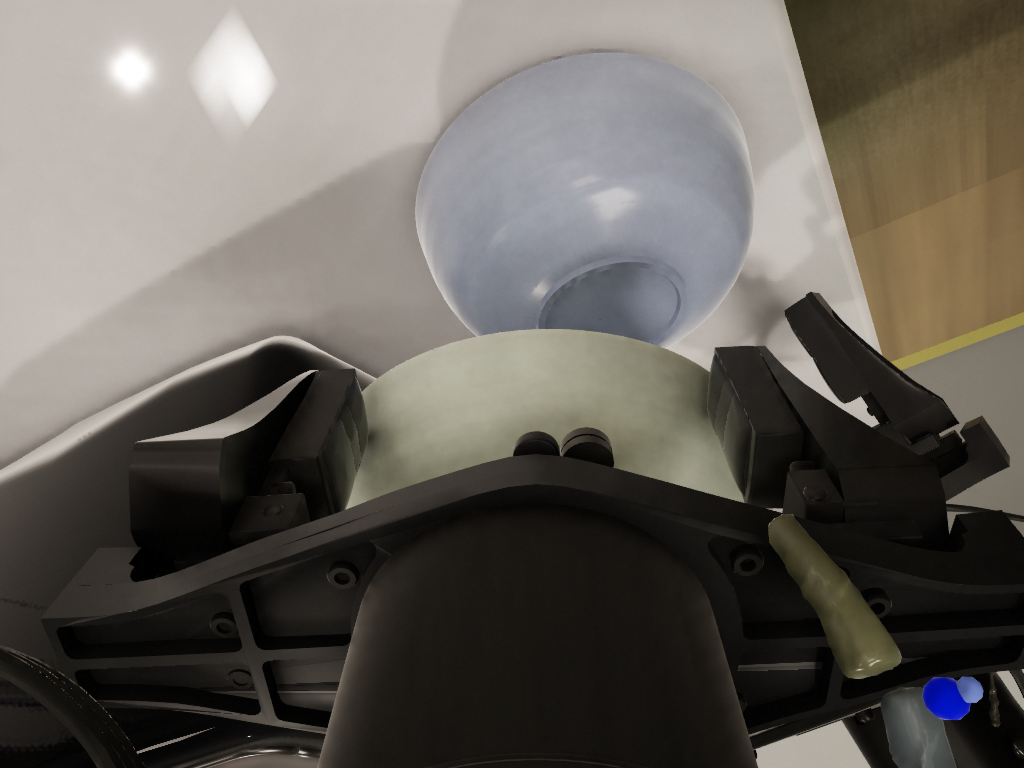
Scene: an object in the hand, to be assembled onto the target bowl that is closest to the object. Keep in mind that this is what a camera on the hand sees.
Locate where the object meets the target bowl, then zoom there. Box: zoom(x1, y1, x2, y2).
zoom(210, 130, 790, 710)
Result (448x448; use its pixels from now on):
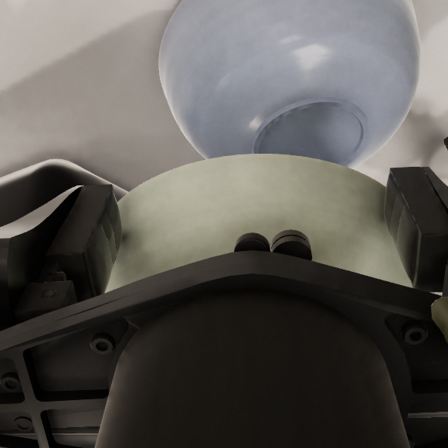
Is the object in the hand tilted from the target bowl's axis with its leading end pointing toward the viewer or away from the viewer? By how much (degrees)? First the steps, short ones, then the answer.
Leading end at (256, 258)
10 mm back along its center line: (257, 279)
If it were straight, that would be at (260, 279)
The difference has a component of 0.6 px toward the viewer
At about 1.2 px/mm, that's 0.6 / 1.2 = 0.5 mm
Its rear end leans asin(0.5 / 10) = 3° that way, so its leading end points away from the viewer
=> Away, 3°
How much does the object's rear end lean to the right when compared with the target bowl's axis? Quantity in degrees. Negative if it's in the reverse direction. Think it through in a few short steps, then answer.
Leading end at (256, 258)
10 mm back along its center line: (257, 279)
If it were straight, that would be at (260, 279)
The difference has a component of 2.6 px to the left
At about 2.46 px/mm, that's 2.6 / 2.46 = 1.1 mm
Its rear end leans asin(1.1 / 10) = 6° that way, so its leading end points to the right
=> -6
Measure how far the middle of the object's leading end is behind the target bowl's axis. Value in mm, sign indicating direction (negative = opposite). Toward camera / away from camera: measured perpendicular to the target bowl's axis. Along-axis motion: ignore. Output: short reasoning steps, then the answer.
Leading end at (256, 258), target bowl at (311, 144)
Gap along the axis ≈ 50.7 mm
Pushed straight on, it lands at (240, 165)
Its miss has a component of 4.8 px away from the viewer
Scale that way ≈ 1.38 px/mm
Offset = 4.8 / 1.38 = 3.5 mm
=> 3.5
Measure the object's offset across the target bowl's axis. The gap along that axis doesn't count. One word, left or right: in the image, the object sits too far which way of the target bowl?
left
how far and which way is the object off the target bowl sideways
34.1 mm left
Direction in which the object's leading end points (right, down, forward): [-0.01, -0.78, 0.63]
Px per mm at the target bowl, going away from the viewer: 1.4
